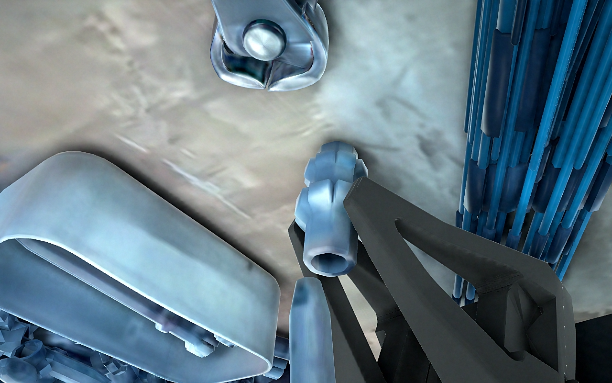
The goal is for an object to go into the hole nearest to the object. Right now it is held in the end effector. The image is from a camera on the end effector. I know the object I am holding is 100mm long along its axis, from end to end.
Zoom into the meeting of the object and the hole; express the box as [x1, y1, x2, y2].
[200, 143, 440, 383]
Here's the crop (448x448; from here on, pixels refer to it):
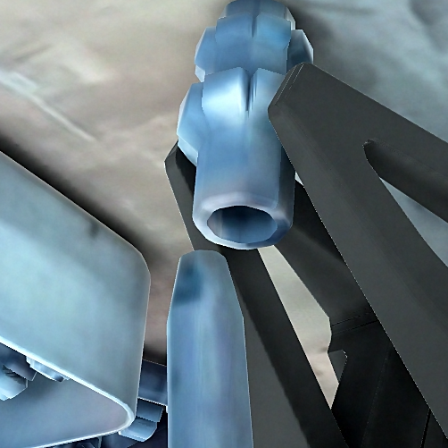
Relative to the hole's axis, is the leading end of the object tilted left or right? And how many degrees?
Left, 7.0°
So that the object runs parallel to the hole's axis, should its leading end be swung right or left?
Right
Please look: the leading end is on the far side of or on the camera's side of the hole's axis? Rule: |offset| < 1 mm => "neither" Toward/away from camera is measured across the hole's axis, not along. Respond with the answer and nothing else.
Camera's side
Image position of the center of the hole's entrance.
[242, 224]
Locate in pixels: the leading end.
[202, 261]
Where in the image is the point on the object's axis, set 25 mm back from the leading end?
[210, 440]
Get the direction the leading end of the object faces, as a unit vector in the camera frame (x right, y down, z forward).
[-0.04, -0.77, 0.64]
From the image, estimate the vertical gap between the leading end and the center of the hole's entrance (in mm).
9 mm
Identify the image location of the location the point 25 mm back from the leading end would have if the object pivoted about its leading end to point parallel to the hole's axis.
[186, 439]
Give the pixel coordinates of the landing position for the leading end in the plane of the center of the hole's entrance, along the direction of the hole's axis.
[207, 205]
